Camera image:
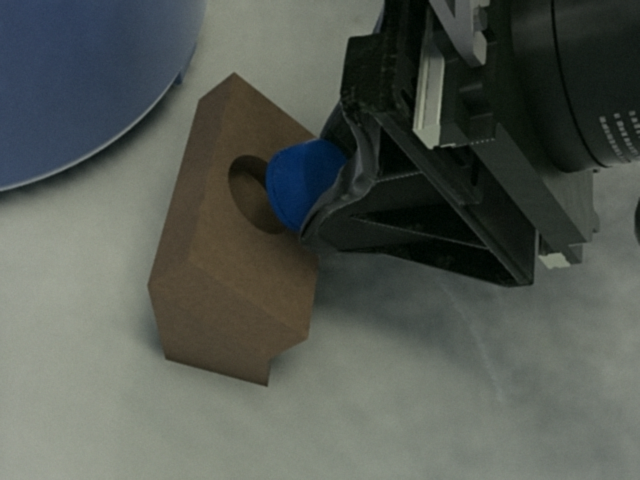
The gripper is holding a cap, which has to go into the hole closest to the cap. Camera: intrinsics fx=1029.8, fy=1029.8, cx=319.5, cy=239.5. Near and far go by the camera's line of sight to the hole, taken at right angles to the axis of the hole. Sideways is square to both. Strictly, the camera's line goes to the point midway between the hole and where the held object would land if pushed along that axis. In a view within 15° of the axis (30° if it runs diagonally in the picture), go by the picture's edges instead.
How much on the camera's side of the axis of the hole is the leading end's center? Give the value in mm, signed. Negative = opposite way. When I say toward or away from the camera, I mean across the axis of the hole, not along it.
-4.9
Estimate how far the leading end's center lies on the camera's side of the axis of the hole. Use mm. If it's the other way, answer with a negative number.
-4.9
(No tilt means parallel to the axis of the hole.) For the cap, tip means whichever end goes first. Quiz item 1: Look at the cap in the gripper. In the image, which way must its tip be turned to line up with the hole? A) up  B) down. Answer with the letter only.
B
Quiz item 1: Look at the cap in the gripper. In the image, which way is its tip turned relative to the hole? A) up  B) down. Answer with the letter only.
A
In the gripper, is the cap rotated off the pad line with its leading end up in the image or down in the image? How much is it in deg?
0°
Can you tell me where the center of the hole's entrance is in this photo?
[262, 194]
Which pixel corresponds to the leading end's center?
[295, 190]
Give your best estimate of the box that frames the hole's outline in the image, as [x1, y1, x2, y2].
[228, 155, 294, 234]
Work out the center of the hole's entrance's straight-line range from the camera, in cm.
35.2 cm
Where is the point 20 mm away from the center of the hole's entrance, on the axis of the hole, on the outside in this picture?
[302, 167]
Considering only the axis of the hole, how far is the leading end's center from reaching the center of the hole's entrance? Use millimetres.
8.9 mm
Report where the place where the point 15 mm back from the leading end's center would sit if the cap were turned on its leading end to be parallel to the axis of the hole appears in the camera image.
[325, 170]
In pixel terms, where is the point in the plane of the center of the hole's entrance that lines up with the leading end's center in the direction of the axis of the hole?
[277, 202]
